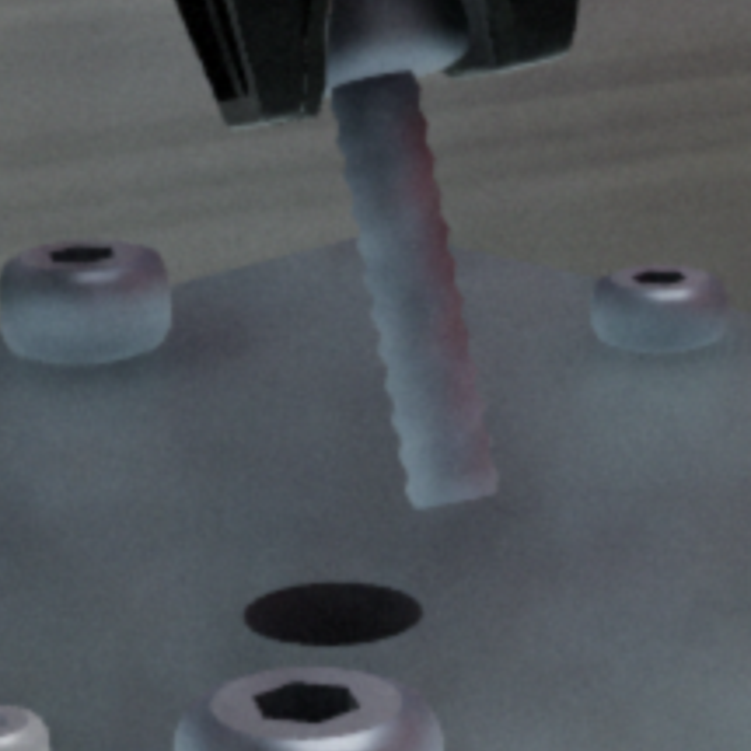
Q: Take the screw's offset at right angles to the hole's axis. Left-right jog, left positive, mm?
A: 6.8 mm

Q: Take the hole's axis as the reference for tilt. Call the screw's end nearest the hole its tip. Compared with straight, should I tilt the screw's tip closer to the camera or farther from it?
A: Farther from the camera.

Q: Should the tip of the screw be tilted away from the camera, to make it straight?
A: Yes

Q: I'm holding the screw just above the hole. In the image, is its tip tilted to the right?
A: Yes

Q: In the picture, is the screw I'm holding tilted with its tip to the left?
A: No

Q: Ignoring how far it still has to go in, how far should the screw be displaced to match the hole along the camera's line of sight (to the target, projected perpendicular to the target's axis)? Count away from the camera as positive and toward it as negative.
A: +4.2 mm
